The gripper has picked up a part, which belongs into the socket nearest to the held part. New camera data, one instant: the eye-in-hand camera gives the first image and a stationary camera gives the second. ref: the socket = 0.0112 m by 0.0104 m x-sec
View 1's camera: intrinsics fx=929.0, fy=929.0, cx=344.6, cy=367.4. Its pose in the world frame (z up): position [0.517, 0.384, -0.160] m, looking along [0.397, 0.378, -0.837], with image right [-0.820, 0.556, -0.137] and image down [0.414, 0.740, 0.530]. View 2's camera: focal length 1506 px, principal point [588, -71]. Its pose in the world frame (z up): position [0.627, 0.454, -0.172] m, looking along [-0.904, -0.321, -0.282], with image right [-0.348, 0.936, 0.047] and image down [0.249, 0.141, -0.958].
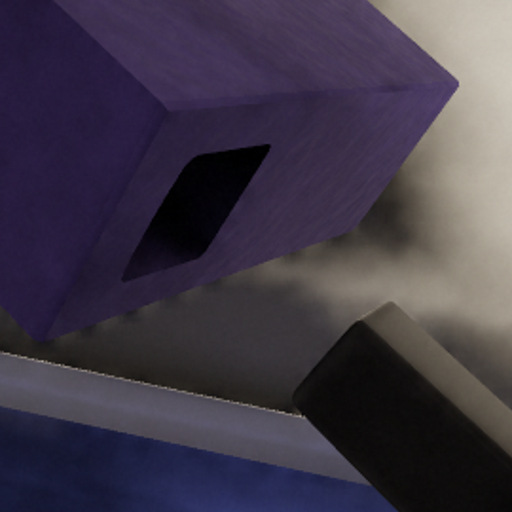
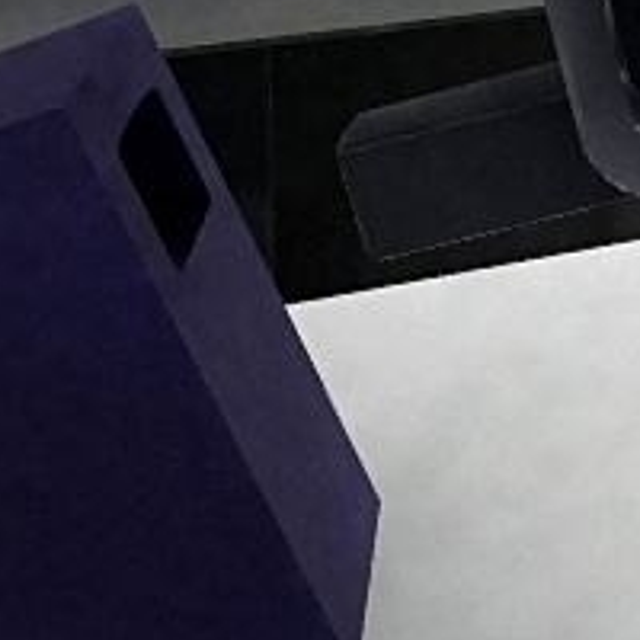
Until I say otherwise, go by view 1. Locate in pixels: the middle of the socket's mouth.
[196, 212]
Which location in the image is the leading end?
[338, 347]
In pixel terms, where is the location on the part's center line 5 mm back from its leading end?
[387, 394]
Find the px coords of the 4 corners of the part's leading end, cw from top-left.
[356, 317], [390, 296], [323, 372], [283, 402]
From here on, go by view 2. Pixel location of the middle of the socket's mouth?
[166, 174]
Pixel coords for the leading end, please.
[361, 186]
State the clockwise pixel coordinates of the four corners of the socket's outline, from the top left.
[153, 79], [212, 200], [180, 276], [112, 145]
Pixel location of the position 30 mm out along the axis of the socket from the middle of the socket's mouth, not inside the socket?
[569, 28]
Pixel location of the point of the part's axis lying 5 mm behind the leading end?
[431, 167]
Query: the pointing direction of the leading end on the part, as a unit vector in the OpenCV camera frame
[-0.96, 0.27, 0.07]
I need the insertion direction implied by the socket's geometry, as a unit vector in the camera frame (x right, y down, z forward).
[-0.94, 0.34, 0.06]
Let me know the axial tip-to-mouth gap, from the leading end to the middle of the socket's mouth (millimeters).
13.0
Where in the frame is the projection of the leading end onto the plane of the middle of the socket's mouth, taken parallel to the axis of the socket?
[186, 249]
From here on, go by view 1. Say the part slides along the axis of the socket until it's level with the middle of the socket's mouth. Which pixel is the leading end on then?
[216, 229]
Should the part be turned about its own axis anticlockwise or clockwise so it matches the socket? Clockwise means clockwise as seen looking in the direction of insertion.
Anticlockwise
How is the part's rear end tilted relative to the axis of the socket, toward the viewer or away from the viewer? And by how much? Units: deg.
5 degrees away
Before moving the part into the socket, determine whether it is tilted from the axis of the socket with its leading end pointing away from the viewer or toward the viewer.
Toward
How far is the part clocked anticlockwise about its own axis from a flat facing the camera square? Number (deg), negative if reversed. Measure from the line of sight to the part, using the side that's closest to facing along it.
23
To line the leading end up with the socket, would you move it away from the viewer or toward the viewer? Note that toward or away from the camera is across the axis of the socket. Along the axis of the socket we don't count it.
Toward
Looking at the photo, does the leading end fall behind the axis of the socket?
Yes
